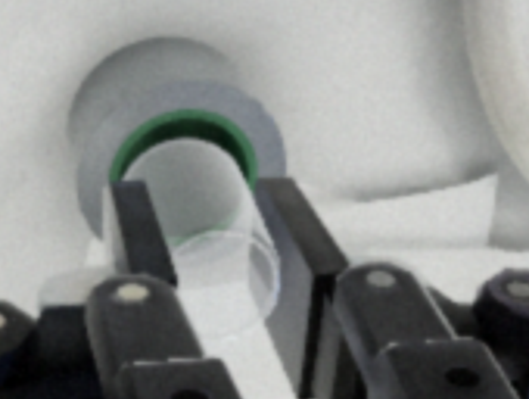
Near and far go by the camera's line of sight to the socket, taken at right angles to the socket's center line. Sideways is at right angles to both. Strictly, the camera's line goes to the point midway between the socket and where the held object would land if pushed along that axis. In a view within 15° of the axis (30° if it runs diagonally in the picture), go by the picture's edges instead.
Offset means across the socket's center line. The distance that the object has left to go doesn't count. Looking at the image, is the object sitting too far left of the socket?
Yes
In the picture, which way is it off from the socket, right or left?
left
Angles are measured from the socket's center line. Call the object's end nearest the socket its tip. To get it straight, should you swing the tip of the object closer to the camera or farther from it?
closer
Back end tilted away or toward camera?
toward
